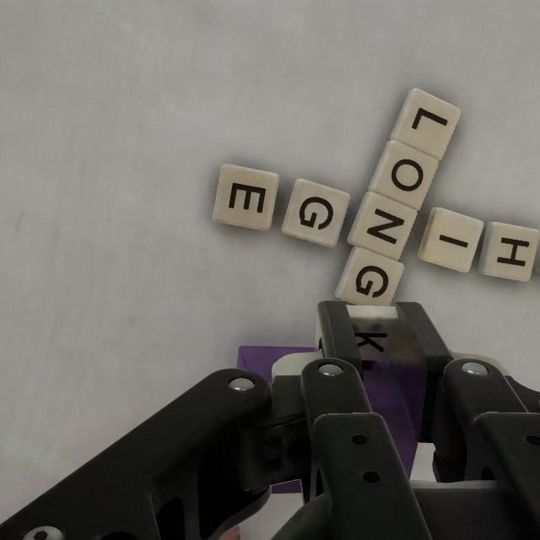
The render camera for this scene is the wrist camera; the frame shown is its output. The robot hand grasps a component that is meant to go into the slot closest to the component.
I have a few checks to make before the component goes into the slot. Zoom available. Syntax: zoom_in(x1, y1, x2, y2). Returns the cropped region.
zoom_in(260, 220, 460, 420)
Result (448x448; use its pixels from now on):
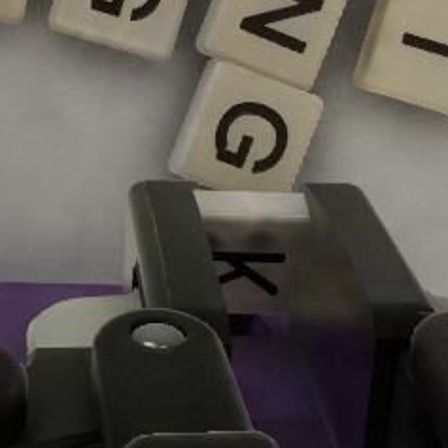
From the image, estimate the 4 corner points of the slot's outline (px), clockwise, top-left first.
(97, 305), (255, 308), (275, 336), (111, 334)
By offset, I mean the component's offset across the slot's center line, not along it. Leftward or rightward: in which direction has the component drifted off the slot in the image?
Rightward
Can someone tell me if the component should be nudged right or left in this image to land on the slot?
It should be nudged left.
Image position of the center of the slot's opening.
(185, 320)
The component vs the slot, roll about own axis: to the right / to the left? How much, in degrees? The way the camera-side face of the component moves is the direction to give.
10° left
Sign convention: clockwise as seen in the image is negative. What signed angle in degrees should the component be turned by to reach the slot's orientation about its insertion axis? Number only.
10
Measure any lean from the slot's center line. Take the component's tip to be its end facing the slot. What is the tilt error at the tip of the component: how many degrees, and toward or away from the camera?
26° away from the camera
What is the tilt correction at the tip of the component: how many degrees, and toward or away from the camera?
26° toward the camera
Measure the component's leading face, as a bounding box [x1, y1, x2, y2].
[150, 285, 300, 319]
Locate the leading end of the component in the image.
(225, 302)
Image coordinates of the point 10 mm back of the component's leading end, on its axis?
(234, 253)
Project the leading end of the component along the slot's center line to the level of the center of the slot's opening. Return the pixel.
(220, 325)
